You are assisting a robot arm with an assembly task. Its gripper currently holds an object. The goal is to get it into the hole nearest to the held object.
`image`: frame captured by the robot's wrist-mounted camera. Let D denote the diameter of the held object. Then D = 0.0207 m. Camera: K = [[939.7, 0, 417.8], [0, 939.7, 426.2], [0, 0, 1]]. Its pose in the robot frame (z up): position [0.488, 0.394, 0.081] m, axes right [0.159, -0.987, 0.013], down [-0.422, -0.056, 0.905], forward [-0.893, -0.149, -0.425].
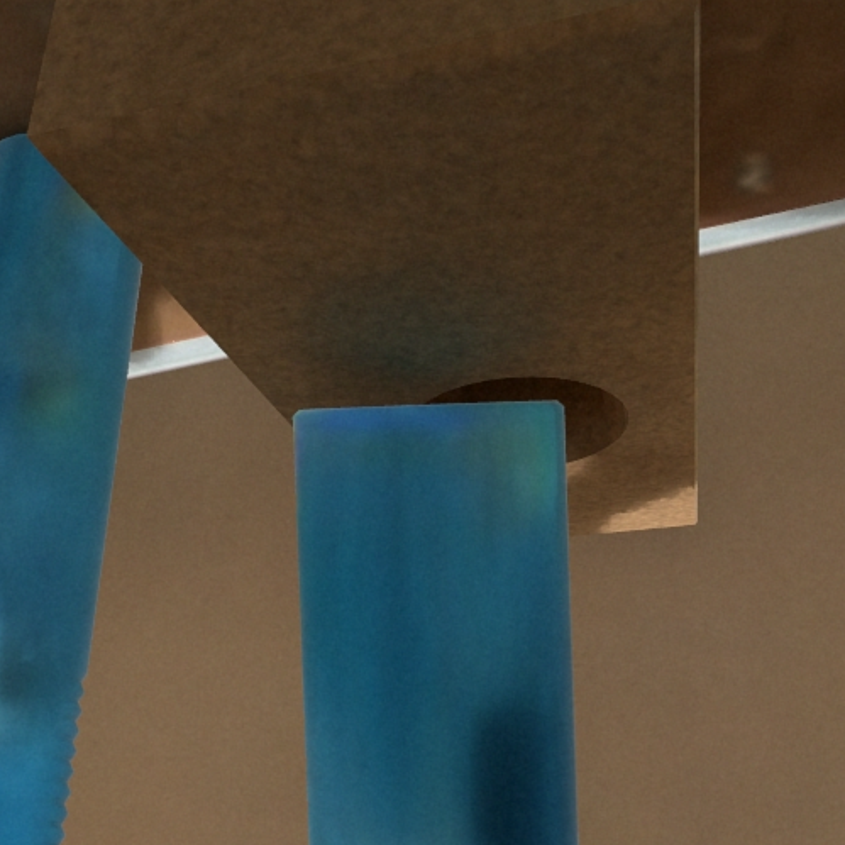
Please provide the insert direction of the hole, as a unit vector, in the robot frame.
[0.00, 0.00, -1.00]

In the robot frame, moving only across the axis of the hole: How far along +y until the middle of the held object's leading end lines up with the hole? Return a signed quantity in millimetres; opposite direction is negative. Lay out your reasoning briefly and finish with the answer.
Move right ≈ 7.5 mm, along [0.23, -0.97, 0.00]
Move to the far side ≈ 18.5 mm, along [-0.97, -0.23, 0.00]
y: 7.5 × -0.97 + 18.5 × -0.23 = -11.5 mm
=> -11.5

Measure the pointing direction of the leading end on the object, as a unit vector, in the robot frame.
[0.43, 0.09, -0.90]

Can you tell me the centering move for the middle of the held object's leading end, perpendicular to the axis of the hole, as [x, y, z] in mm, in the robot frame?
[-16.3, -11.6, 0.0]

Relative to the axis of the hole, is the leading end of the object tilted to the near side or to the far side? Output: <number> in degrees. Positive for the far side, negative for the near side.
-26

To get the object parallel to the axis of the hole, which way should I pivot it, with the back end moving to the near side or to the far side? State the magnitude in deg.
26° to the near side

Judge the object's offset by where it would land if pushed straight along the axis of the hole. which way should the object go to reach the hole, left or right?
right

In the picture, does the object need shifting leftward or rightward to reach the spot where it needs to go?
It needs shifting rightward.

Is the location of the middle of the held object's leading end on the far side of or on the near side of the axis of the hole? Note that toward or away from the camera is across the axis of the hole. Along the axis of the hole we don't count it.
Near side

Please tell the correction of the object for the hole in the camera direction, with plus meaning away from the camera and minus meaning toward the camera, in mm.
+18.5 mm

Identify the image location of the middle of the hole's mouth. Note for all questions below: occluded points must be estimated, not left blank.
[516, 428]

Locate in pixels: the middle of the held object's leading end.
[427, 405]

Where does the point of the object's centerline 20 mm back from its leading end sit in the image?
[437, 663]

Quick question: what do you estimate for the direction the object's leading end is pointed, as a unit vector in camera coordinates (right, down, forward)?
[-0.04, -1.00, -0.02]

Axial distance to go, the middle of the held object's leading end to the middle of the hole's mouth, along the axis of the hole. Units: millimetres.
6.2 mm

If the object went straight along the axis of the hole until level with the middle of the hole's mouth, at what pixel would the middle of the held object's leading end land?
[426, 335]
